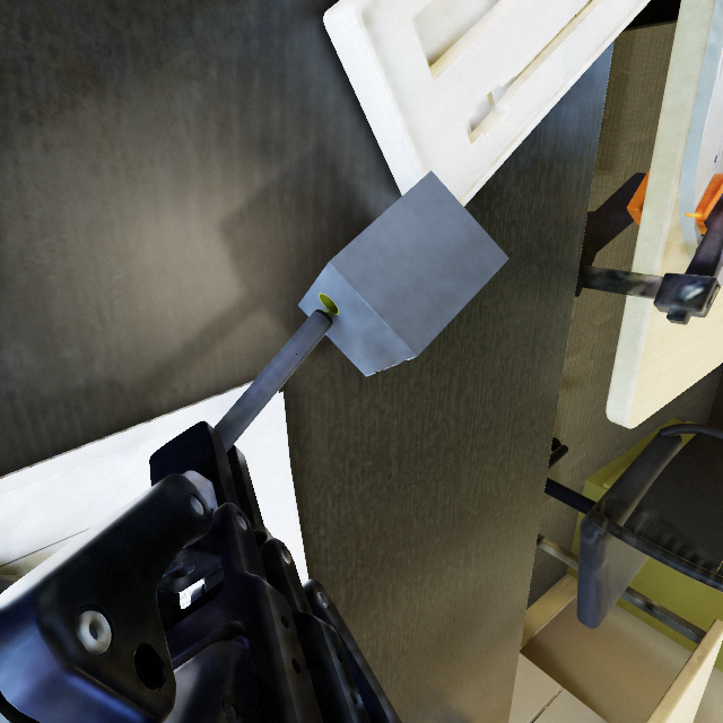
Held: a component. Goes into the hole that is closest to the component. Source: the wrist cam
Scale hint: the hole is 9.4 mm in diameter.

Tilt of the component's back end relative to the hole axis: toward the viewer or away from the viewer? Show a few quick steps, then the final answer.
If it were straight, the component would be seen about 70° from end-on
It's seen about 65° from end-on
Its back end leans 70 - 65 = 5° toward the viewer, so its leading end points away from the viewer
Answer: Toward
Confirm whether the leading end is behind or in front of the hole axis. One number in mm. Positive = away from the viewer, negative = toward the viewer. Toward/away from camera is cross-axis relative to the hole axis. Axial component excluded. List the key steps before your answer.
Leading end at (327, 313), hole at (328, 303)
Gap along the axis ≈ 1.8 mm
Pushed straight in, it lands at (331, 309)
Its miss has a component of 2.4 px away from the viewer
Scale that way ≈ 0.95 px/mm
Offset = 2.4 / 0.95 = 2.5 mm
Answer: 2.5
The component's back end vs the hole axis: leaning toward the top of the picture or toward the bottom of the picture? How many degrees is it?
Down, 6°
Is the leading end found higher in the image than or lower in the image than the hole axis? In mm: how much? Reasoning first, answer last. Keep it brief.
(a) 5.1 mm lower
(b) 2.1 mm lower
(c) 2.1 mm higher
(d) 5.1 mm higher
Leading end at (327, 313), hole at (328, 303)
Gap along the axis ≈ 1.8 mm
Pushed straight in, it lands at (331, 309)
Its miss has a component of 5.9 px toward the bottom of the picture
Scale that way ≈ 2.76 px/mm
Offset = 5.9 / 2.76 = 2.1 mm
Answer: b
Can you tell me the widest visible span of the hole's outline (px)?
26 px
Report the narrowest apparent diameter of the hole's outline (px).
9 px
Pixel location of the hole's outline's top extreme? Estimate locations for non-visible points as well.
(319, 294)
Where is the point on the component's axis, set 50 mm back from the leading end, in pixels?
(238, 418)
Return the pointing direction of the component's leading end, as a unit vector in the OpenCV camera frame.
[0.56, -0.73, 0.39]
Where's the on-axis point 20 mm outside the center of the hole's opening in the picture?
(289, 340)
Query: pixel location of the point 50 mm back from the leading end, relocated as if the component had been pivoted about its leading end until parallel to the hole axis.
(225, 409)
